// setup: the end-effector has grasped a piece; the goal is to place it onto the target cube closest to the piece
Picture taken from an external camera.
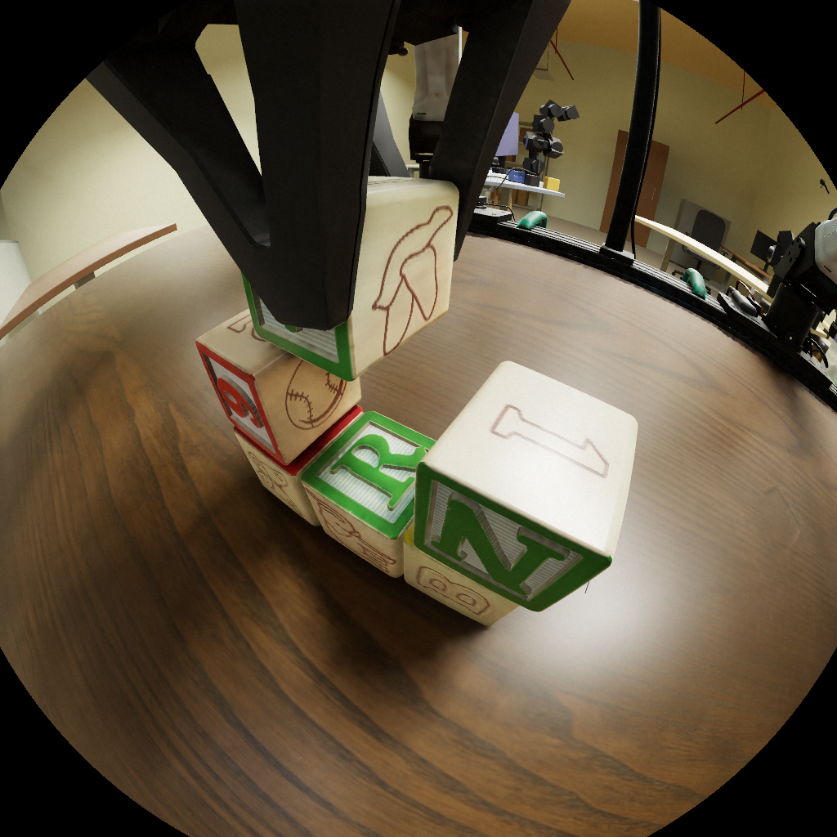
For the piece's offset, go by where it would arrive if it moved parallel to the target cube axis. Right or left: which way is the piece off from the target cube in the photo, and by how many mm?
Left, 3.2 mm
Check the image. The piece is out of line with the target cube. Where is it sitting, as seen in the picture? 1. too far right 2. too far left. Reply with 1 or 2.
2
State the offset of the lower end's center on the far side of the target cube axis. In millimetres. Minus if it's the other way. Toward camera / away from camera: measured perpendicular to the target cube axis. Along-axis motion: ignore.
13.4
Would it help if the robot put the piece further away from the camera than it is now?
No
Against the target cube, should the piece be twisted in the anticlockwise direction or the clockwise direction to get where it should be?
anticlockwise
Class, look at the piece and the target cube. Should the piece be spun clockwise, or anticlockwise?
anticlockwise
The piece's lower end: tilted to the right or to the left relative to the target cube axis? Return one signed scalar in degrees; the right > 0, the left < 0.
-0.6
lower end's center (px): (351, 324)
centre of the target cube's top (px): (379, 464)
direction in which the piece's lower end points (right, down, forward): [-0.04, 0.70, 0.71]
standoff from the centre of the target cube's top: 31.4 mm
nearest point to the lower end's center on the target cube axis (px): (370, 358)
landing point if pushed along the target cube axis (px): (362, 426)
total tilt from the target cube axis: 0.6°
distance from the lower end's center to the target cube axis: 13.8 mm
